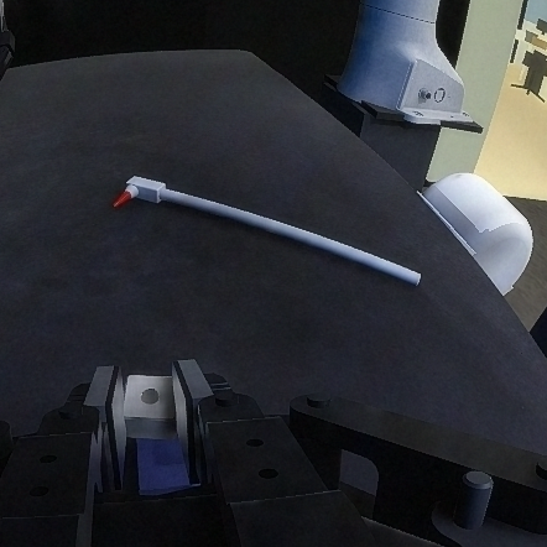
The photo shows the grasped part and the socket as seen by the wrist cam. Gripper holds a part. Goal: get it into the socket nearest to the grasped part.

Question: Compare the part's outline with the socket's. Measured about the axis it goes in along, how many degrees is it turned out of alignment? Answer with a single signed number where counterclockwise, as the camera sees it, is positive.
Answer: -9 degrees
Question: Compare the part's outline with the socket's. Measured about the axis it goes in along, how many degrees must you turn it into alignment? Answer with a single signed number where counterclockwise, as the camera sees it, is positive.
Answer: +9 degrees
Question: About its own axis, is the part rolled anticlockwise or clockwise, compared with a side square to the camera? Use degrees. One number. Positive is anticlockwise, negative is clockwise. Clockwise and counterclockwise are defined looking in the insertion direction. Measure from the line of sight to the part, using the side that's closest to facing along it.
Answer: -10
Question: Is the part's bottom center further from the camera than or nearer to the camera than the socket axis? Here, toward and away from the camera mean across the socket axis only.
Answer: nearer
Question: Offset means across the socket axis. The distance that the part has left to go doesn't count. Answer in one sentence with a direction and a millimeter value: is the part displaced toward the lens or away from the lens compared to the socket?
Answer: It is displaced 4.6 mm toward the lens.
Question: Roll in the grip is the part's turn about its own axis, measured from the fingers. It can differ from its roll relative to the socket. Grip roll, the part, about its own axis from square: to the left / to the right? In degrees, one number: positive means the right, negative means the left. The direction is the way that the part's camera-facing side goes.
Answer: -9
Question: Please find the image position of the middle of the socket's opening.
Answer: [174, 443]
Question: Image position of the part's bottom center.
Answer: [152, 417]
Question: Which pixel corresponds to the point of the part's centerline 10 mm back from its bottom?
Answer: [150, 400]
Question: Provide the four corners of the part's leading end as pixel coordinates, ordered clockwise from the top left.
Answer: [130, 395], [179, 397], [176, 440], [123, 437]
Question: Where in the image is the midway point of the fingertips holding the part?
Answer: [149, 402]
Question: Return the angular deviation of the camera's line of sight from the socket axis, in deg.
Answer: 28 degrees
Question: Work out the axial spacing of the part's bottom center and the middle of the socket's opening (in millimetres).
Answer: 27.4 mm
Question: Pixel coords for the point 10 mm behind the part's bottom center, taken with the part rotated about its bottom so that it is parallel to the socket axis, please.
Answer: [151, 400]
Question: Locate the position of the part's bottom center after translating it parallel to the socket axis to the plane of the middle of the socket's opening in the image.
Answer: [155, 455]
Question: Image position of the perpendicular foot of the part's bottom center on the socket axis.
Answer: [175, 404]
